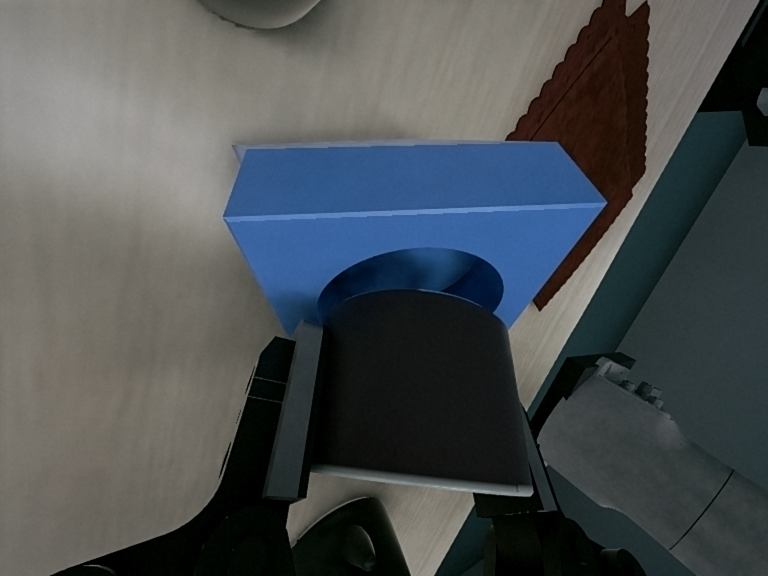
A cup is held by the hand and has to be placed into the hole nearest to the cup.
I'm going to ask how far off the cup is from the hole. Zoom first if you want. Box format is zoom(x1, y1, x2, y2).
zoom(200, 80, 600, 480)
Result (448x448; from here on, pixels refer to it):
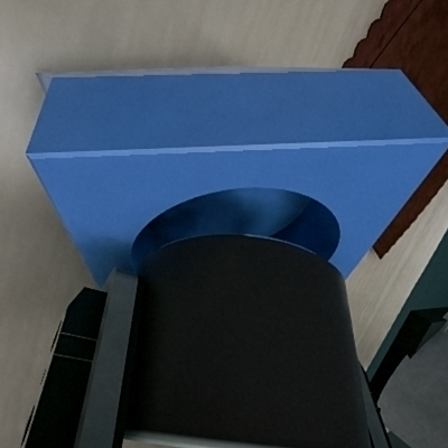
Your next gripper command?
Swing the cup's back end 11 deg right and 3 deg towards the camera, pivoting on its leading end. Then guide it straight in.
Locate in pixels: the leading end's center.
[236, 281]
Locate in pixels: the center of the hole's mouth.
[234, 259]
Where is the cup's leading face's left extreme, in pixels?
[144, 278]
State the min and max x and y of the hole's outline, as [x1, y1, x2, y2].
[130, 187, 339, 302]
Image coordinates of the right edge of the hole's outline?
[339, 243]
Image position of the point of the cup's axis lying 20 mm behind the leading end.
[233, 353]
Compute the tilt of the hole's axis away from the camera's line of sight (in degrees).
59
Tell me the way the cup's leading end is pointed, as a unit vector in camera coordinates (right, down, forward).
[0.10, -0.85, 0.52]
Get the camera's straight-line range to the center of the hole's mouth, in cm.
9.9 cm
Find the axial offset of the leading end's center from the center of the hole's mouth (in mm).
7
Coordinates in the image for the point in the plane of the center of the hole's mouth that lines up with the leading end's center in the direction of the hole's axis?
[233, 259]
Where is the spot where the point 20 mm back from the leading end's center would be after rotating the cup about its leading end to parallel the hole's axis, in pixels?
[247, 352]
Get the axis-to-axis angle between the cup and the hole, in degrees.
11
